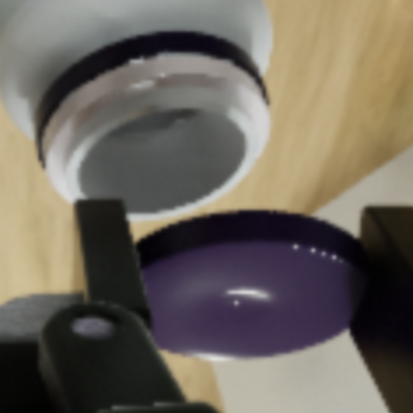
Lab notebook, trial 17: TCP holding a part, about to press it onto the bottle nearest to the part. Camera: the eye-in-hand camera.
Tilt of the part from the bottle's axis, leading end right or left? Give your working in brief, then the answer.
Leading end at (238, 277)
10 mm back along its center line: (244, 337)
If it were straight, that would be at (256, 335)
The difference has a component of 12.2 px left
At about 7.02 px/mm, that's 12.2 / 7.02 = 1.7 mm
Its back end leans asin(1.7 / 10) = 10° that way, so its leading end points right
So: right
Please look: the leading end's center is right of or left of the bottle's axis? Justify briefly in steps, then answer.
Leading end at (238, 277), bottle at (162, 166)
Gap along the axis ≈ 23.2 mm
Pushed straight on, it lands at (200, 157)
Its miss has a component of 39.3 px right
Scale that way ≈ 6.23 px/mm
Offset = 39.3 / 6.23 = 6.3 mm
So: right
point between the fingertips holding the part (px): (238, 256)
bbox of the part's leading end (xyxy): [111, 209, 370, 333]
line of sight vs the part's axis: 61°
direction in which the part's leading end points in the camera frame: [0.04, -0.82, 0.56]
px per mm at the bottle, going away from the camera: 3.6
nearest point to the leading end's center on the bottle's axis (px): (196, 286)
